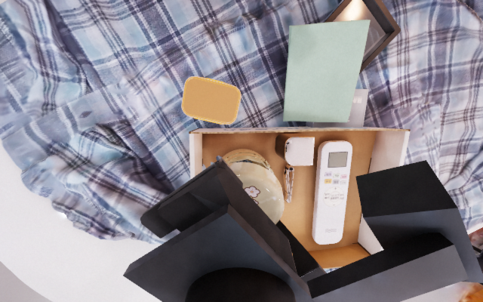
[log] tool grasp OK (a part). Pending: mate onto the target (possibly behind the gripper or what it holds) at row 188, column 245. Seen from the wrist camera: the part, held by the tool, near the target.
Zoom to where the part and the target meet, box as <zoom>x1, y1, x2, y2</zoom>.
<zoom>160, 120, 310, 270</zoom>
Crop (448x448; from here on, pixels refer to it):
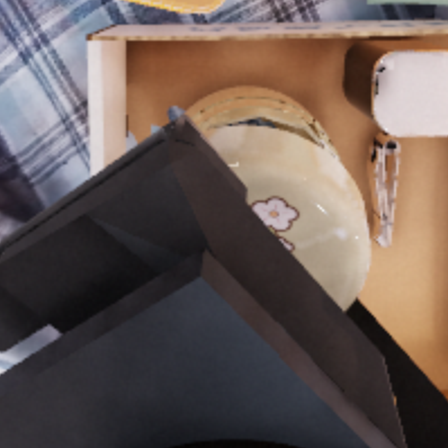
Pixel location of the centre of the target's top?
[255, 204]
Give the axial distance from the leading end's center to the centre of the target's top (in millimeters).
18.9 mm
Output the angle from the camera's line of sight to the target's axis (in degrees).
25 degrees
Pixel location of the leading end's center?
[250, 223]
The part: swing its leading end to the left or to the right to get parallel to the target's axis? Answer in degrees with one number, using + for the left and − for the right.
14
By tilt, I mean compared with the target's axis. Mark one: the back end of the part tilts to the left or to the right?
left
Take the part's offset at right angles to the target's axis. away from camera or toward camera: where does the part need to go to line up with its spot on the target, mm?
away from camera, 3.1 mm
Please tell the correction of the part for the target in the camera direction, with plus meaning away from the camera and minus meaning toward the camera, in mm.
+3.1 mm
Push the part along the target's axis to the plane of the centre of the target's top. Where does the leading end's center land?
[245, 199]
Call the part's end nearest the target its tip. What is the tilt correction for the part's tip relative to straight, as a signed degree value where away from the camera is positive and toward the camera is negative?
+12°
